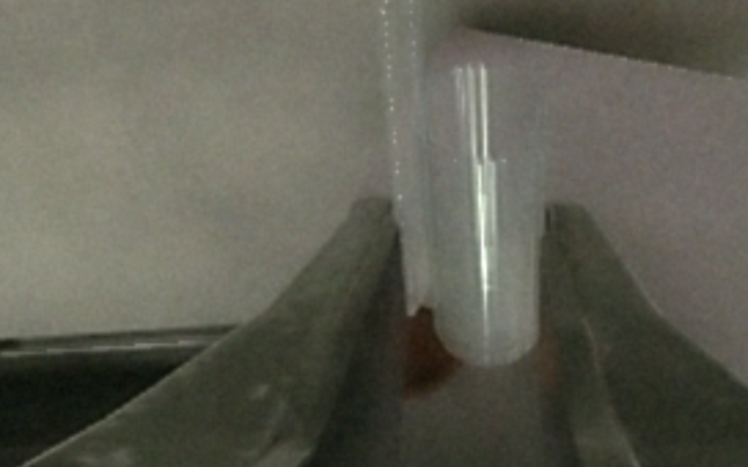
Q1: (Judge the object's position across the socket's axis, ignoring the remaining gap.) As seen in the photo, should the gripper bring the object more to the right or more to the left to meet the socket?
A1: It should bring it more to the left.

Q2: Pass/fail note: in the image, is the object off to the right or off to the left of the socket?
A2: Off to the right

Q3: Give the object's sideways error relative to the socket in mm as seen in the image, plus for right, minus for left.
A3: +9.4 mm

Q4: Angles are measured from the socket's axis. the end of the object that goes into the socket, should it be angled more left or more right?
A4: right

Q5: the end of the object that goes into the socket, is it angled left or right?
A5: left

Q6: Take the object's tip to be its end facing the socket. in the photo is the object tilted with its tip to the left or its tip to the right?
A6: left

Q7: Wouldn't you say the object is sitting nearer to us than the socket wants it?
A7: Yes
